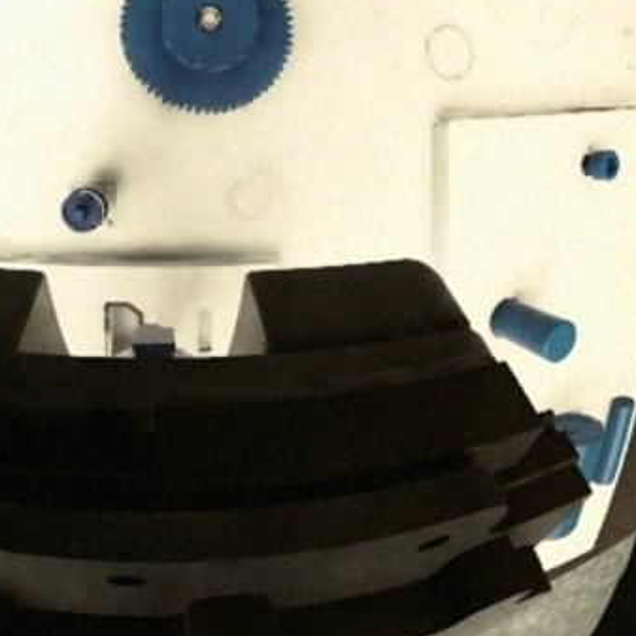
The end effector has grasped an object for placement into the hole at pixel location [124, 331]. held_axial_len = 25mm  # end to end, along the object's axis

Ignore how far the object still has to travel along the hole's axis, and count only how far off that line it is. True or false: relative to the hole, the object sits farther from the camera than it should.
False

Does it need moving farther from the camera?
Yes.

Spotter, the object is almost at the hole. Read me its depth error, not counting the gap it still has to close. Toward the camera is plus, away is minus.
+1.8 mm

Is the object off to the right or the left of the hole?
It's off to the right.

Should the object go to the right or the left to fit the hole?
It should go to the left.
